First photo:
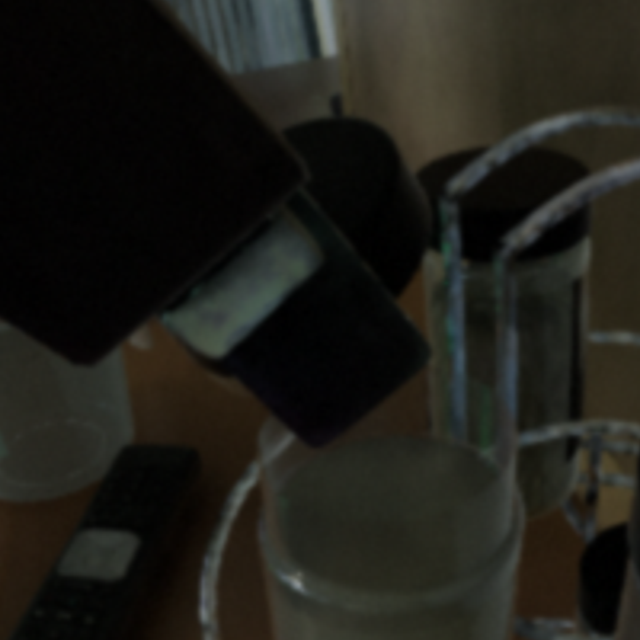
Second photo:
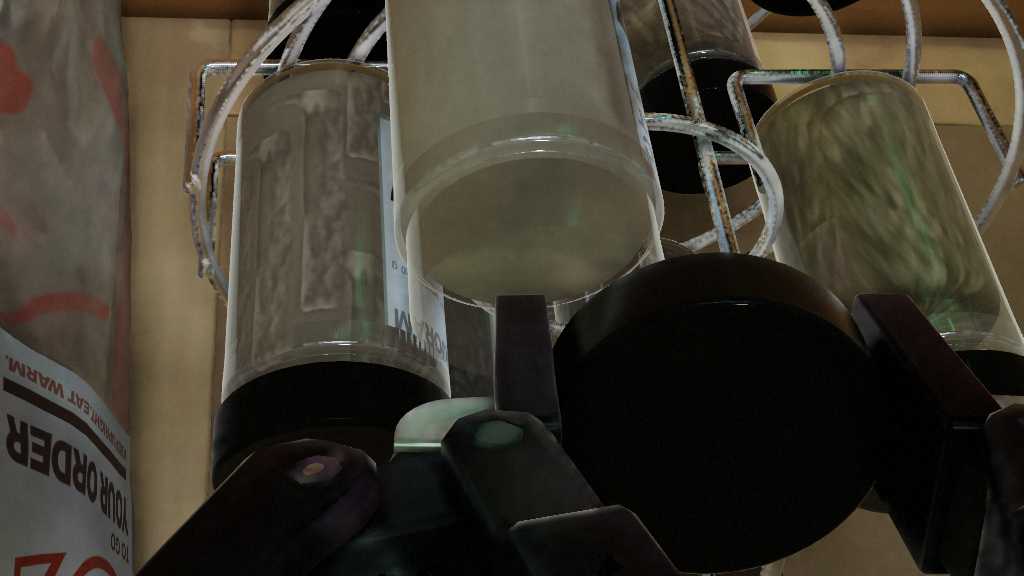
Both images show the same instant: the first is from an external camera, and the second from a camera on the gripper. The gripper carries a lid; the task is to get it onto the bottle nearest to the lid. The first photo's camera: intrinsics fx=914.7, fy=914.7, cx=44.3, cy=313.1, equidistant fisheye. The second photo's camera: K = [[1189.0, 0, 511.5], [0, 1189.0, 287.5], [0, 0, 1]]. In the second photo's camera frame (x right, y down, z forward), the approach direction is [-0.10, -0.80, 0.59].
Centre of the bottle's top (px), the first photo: [389, 505]
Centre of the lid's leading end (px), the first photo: [300, 267]
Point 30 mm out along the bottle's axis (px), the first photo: [377, 339]
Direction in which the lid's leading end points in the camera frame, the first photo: [0.61, 0.67, 0.43]
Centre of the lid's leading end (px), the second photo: [704, 393]
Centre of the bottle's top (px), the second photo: [531, 237]
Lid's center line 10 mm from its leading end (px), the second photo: [714, 438]
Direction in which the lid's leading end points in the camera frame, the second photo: [0.00, -0.51, 0.86]
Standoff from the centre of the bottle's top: 34.0 mm
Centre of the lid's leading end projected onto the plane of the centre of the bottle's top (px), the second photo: [662, 207]
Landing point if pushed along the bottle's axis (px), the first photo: [324, 443]
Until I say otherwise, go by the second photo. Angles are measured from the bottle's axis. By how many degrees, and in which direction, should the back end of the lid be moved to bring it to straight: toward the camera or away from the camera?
24°, away from the camera
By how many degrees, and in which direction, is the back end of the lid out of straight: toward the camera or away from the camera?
24°, toward the camera
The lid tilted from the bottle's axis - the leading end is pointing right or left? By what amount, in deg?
Right, 1 degree
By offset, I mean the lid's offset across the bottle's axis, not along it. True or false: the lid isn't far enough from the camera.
True
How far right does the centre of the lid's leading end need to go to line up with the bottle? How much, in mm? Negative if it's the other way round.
-21.0
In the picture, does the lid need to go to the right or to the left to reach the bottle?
It needs to go to the left.
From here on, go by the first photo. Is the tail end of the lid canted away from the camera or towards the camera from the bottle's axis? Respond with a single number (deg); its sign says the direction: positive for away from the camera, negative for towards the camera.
-12
